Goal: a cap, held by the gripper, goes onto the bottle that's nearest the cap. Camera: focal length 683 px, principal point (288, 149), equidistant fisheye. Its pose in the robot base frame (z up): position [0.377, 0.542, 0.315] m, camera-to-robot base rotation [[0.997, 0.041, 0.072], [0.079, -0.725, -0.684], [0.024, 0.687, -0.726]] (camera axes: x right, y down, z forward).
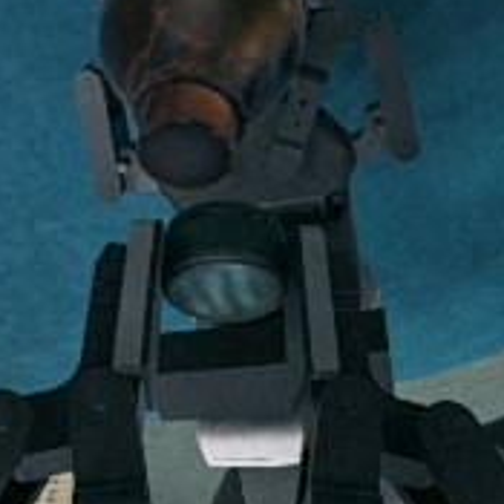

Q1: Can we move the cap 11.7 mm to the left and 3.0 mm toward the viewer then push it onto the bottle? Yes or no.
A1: Yes. It's already straight, so go ahead.

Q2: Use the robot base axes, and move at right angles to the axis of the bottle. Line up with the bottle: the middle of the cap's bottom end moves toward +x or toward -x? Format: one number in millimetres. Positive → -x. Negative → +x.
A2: 11.5

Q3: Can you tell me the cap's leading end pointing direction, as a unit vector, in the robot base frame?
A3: [-0.02, 0.03, -1.00]

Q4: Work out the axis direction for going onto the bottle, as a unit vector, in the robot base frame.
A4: [0.00, 0.00, -1.00]

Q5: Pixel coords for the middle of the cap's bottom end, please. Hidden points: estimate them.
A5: (225, 238)

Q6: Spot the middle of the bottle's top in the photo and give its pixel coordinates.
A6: (184, 156)

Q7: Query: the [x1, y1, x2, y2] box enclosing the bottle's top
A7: [135, 119, 233, 189]

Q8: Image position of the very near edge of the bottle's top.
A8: (186, 119)

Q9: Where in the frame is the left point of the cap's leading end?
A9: (164, 234)

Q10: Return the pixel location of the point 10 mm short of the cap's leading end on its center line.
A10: (224, 273)

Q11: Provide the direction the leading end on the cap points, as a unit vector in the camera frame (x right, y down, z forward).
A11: [-0.04, -0.71, 0.70]

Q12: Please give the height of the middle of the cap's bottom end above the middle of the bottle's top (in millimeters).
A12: 23.5

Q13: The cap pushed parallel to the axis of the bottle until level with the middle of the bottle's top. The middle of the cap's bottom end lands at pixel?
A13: (228, 168)

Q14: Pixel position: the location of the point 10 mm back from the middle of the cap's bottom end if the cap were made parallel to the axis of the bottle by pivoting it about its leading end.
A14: (223, 272)
